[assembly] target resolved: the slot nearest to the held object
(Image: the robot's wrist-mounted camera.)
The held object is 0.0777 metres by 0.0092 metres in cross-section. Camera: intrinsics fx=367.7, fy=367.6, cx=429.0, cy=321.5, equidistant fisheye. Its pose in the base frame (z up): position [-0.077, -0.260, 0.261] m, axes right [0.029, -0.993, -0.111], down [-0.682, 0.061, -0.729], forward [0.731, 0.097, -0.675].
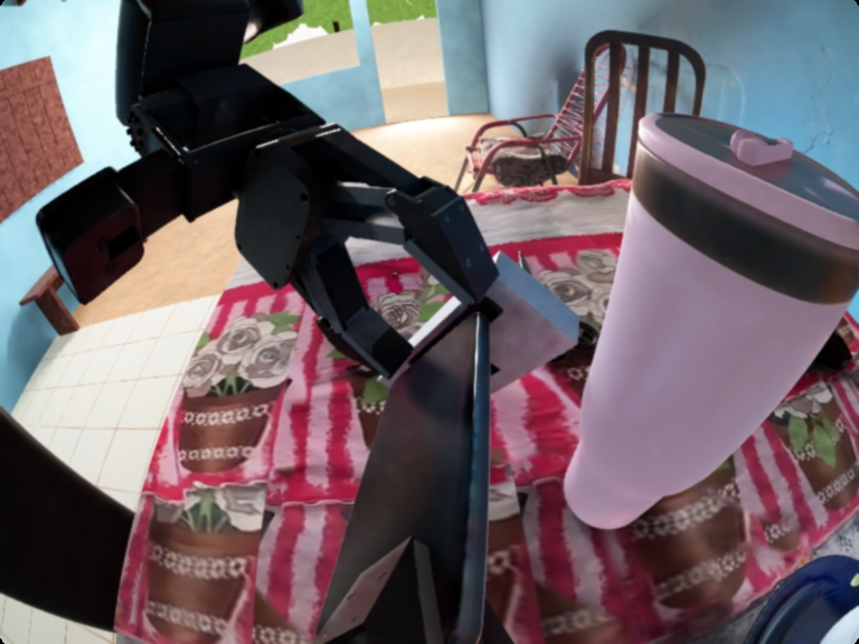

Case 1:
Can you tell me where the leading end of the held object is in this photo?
(437, 350)

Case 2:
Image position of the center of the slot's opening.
(449, 341)

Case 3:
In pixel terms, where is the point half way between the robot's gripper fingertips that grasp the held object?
(411, 575)

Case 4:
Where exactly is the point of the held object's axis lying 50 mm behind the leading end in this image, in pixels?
(425, 411)

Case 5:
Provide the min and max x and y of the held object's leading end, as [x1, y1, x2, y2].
[395, 310, 484, 384]

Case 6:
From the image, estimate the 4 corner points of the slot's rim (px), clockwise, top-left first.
(409, 361), (480, 297), (502, 314), (426, 373)

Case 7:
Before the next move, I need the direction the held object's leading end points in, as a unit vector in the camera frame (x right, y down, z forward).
[0.13, -0.51, 0.85]

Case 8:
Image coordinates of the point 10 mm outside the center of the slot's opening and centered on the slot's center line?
(444, 353)

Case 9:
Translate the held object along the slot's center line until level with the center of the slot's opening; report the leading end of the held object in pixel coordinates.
(443, 336)

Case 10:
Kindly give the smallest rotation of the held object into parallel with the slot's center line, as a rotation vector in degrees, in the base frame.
[-4, -12, -14]

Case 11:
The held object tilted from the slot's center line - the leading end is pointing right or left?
Left

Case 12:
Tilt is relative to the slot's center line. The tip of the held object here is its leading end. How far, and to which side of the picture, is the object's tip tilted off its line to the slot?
8° to the left

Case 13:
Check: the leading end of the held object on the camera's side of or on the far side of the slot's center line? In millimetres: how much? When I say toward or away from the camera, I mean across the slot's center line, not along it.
Camera's side, 2.0 mm

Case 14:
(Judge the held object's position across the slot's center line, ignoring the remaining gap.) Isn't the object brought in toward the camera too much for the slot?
Yes

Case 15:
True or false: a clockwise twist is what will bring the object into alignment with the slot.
False

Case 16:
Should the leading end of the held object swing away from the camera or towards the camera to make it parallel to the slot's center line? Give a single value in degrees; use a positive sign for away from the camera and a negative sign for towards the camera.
-17

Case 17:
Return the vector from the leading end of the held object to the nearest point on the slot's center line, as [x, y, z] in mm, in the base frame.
[-1.1, -3.3, -3.5]

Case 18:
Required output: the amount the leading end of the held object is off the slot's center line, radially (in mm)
4.9 mm
